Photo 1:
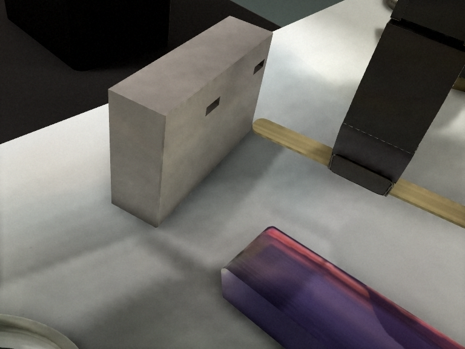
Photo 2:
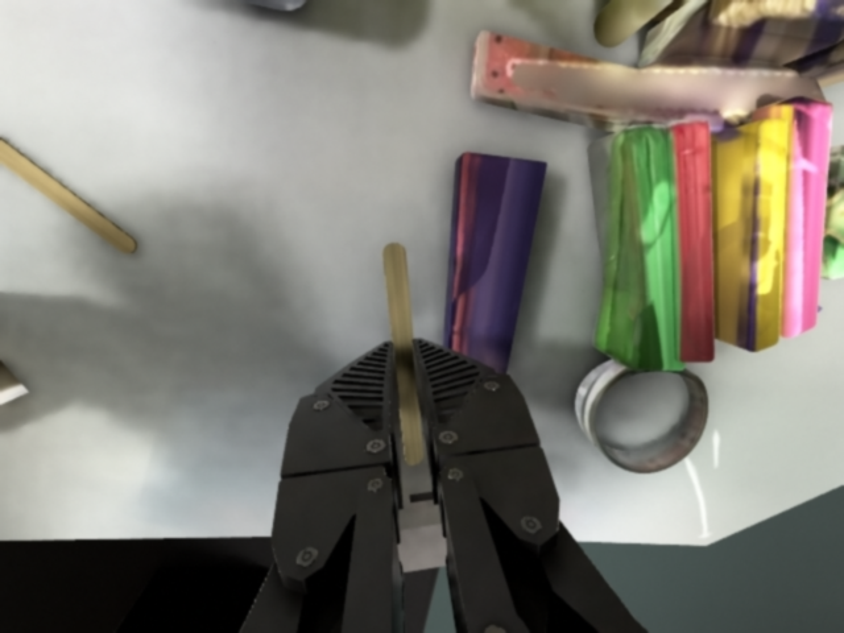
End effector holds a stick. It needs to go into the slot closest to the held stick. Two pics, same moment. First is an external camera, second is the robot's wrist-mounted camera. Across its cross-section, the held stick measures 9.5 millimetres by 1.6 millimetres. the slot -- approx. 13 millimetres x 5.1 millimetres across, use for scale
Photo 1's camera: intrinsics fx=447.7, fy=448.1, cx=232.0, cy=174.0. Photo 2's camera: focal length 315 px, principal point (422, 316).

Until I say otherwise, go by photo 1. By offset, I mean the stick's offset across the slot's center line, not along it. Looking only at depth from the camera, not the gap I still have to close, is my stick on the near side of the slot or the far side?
It's on the far side.
